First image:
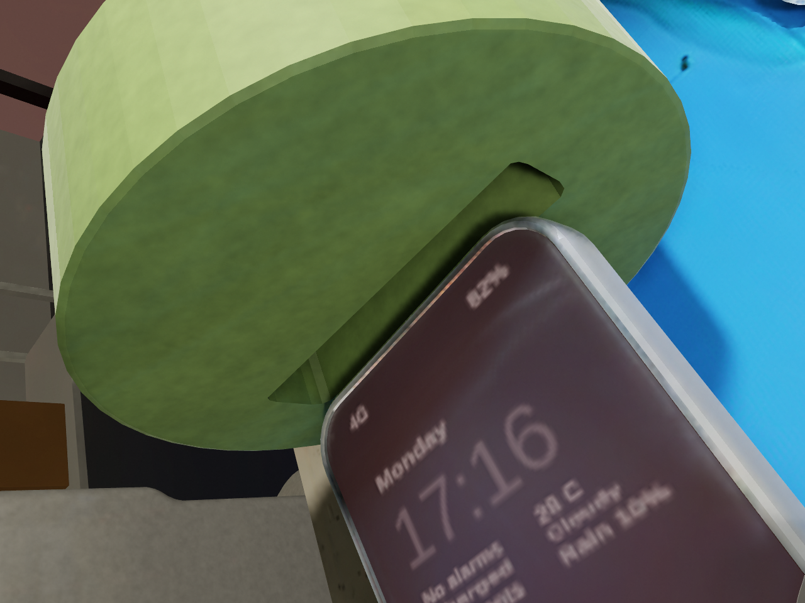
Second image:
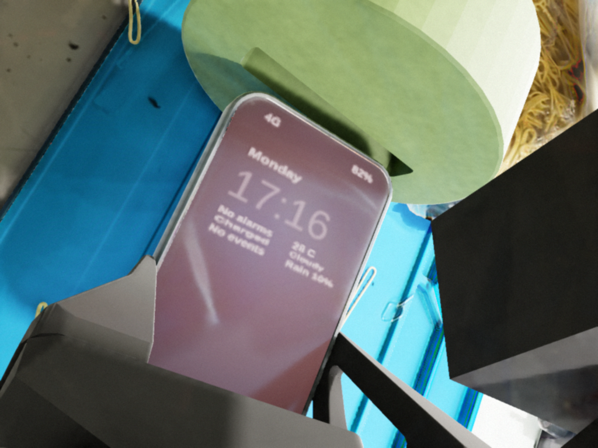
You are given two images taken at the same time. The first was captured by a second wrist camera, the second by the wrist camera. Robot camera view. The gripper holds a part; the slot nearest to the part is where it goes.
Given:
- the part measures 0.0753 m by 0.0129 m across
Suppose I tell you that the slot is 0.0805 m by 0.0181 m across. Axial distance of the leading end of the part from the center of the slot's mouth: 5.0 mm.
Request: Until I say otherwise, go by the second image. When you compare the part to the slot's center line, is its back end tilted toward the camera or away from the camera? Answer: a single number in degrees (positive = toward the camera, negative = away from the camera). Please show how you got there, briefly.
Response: Leading end at [323, 132]
50 mm back along its center line: [272, 247]
If it were straight, that would be at [266, 242]
The difference has a component of 1.9 px away from the camera
At about 0.51 px/mm, that's 1.9 / 0.51 = 3.7 mm
Its back end leans asin(3.7 / 50) = 4° that way, so its leading end points toward the camera
Final answer: -4
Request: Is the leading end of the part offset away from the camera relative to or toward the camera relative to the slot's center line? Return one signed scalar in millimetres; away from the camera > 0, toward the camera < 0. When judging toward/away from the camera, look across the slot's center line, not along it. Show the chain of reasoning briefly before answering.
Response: The second image: leading end at [323, 132], slot at [330, 119]
The first image: leading end at [419, 323], slot at [403, 304]
Let g be the gap along the axis, d the offset away from the second image's camera, and s the offset to the right in the second image
s ≈ -0.2 mm
In the second image it looks 5.4 mm out along the axis: 0.88 g + 0.47 d = 5.4
In the first image it looks 1.7 mm across the axis (right is positive): 0.83 d + 0.56 s = 1.7
Solving: g = 5.0 mm, d = 2.2 mm
Final answer: 2.2
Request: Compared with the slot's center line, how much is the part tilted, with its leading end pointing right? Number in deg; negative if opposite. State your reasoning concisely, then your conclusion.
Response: Leading end at [323, 132]
50 mm back along its center line: [272, 247]
If it were straight, that would be at [266, 242]
The difference has a component of 7.6 px right
At about 2.7 px/mm, that's 7.6 / 2.7 = 2.8 mm
Its back end leans asin(2.8 / 50) = 3° that way, so its leading end points left
Final answer: -3
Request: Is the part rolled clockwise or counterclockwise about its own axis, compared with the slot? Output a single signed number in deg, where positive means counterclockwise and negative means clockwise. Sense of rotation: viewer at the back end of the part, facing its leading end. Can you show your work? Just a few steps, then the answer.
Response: Across its leading end, its midline runs from [256, 90] to [382, 169]
Matched to the slot, that would run from [257, 89] to [380, 169]
So it's rolled about 2° counterclockwise
Final answer: 2
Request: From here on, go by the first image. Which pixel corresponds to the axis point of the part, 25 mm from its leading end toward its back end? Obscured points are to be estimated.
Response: [476, 424]
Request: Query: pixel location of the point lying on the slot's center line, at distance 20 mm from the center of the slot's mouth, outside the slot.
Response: [437, 385]
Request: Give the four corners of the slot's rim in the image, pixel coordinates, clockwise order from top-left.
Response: [264, 401], [516, 157], [571, 187], [325, 405]
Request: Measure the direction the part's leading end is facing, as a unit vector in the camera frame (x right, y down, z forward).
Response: [-0.41, -0.75, 0.52]
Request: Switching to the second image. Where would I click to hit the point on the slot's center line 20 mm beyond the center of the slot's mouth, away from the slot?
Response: [308, 162]
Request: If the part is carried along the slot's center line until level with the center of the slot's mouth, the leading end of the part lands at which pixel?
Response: [328, 122]
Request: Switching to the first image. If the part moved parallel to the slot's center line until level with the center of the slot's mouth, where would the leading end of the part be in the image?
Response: [411, 304]
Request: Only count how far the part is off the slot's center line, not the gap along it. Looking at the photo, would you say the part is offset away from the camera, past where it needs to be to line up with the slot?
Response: Yes
